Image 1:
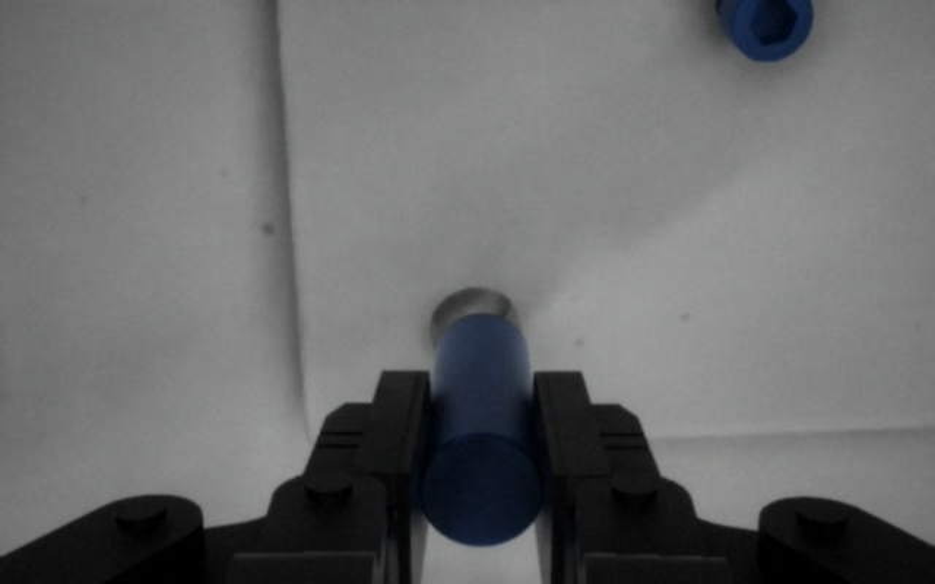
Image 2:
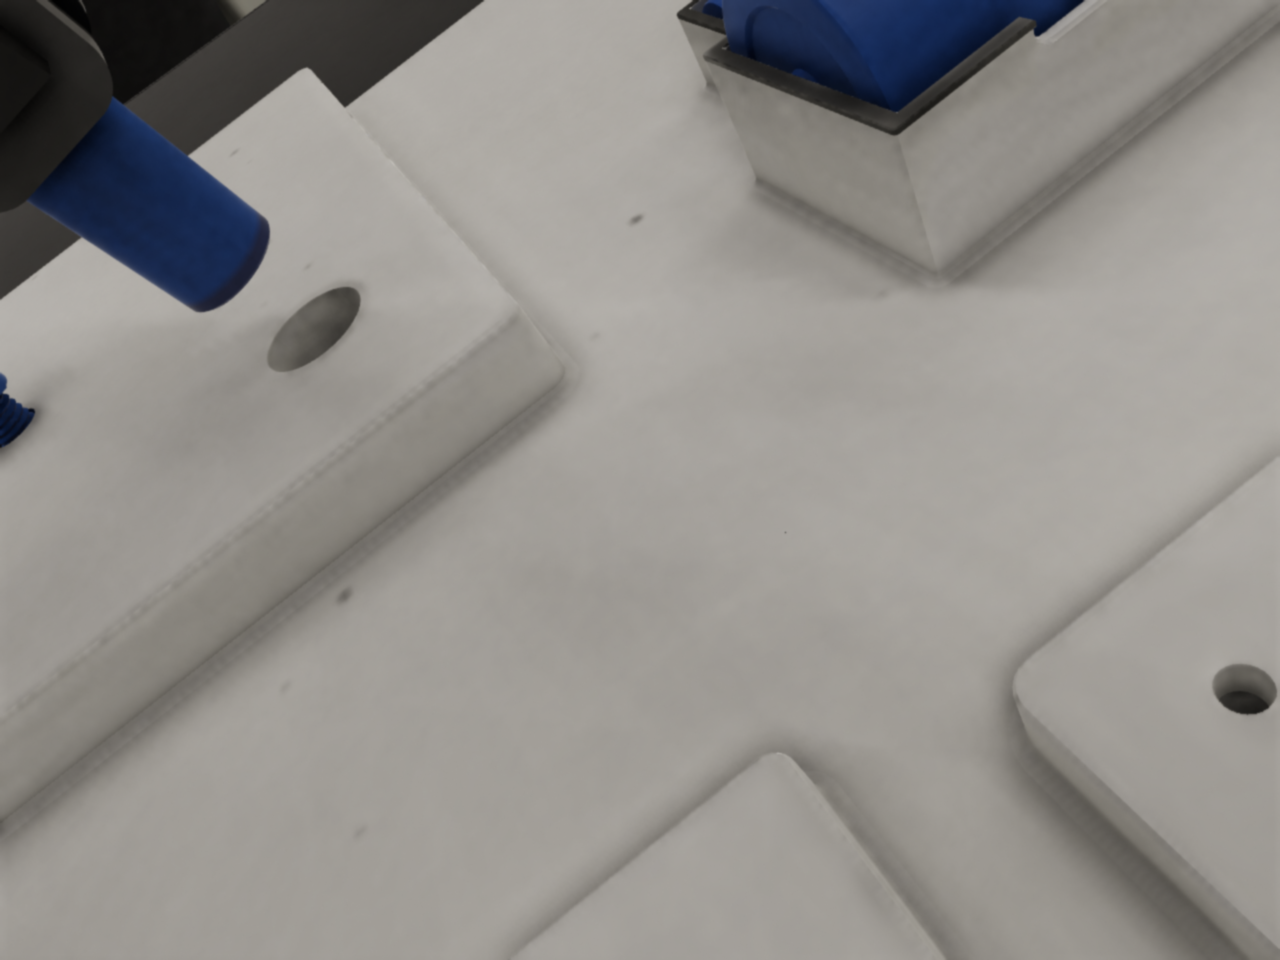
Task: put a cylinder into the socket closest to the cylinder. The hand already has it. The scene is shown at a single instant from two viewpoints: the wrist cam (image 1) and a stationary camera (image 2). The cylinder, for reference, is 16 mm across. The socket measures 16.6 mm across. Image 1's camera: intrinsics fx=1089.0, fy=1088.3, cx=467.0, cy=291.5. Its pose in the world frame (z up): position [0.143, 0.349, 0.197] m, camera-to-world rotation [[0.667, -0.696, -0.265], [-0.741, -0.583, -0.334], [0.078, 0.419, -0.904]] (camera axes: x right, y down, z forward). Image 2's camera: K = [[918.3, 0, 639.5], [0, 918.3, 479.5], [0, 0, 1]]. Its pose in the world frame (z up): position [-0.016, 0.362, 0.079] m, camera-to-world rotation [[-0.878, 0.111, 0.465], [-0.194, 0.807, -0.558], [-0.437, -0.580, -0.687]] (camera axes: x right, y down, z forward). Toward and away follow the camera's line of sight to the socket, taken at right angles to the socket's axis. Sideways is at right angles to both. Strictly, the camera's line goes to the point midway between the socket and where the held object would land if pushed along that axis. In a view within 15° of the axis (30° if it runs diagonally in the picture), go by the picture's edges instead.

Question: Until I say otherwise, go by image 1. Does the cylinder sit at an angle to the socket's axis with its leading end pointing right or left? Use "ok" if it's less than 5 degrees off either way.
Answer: ok

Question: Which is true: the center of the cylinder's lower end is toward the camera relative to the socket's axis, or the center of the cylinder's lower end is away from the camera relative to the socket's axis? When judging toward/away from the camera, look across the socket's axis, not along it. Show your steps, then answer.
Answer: Image 1: leading end at (482, 356), socket at (475, 329)
Image 2: leading end at (231, 265), socket at (312, 327)
Let g be the gap along the axis, d the offset away from image 1's camera, and s the offset to the right in image 1
s ≈ 0.3 mm
In image 1 it looks 4.7 mm out along the axis: 0.46 g + 0.89 d = 4.7
In image 2 it looks 13.0 mm out along the axis: 0.91 g + 0.01 d + 0.41 s = 13.0
Solving: g = 14.2 mm, d = -2.0 mm
Answer: toward

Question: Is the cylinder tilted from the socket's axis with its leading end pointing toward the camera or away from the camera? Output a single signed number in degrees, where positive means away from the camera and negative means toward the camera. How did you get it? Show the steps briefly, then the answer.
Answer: If it were straight, the cylinder would be seen about 29° from end-on
It's seen about 20° from end-on
Its back end leans 29 - 20 = 9° toward the camera, so its leading end points away from the camera
Answer: 9
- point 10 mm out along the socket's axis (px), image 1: (480, 355)
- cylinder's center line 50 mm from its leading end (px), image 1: (481, 491)
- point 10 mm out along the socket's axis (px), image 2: (264, 278)
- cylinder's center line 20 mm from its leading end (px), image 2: (93, 165)
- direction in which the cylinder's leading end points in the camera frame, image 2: [0.50, 0.43, 0.75]
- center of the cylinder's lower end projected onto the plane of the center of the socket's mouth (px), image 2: (302, 336)
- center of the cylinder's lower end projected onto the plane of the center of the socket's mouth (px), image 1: (475, 320)
